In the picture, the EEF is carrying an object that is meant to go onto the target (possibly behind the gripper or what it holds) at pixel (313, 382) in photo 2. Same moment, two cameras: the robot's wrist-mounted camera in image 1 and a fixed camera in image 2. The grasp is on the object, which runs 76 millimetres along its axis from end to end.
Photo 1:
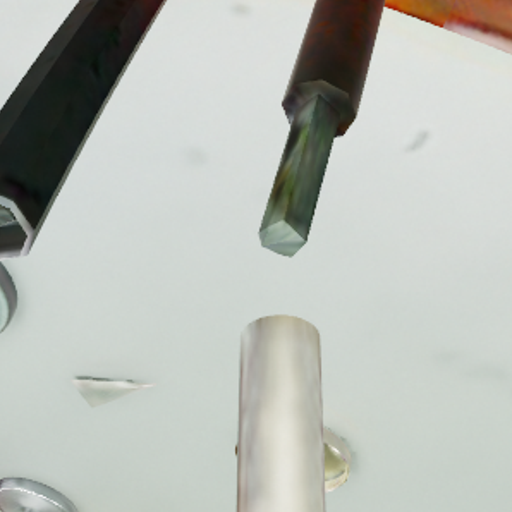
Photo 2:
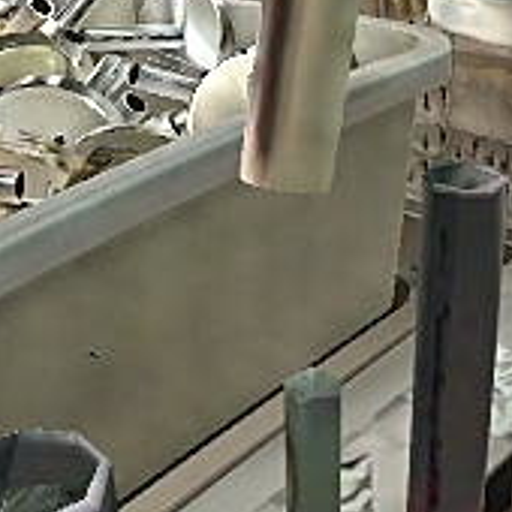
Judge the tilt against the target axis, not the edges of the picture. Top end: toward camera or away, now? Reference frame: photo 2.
away
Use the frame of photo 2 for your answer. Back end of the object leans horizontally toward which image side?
Right
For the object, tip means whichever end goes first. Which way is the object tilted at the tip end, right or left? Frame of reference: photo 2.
Left
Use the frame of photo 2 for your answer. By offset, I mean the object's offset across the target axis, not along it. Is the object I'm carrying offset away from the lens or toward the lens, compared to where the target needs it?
It's offset away from the lens.
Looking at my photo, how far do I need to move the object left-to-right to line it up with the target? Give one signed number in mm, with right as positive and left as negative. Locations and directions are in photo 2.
+3.1 mm
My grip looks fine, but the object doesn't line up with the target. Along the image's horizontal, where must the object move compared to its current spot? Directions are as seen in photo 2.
To the right of it.
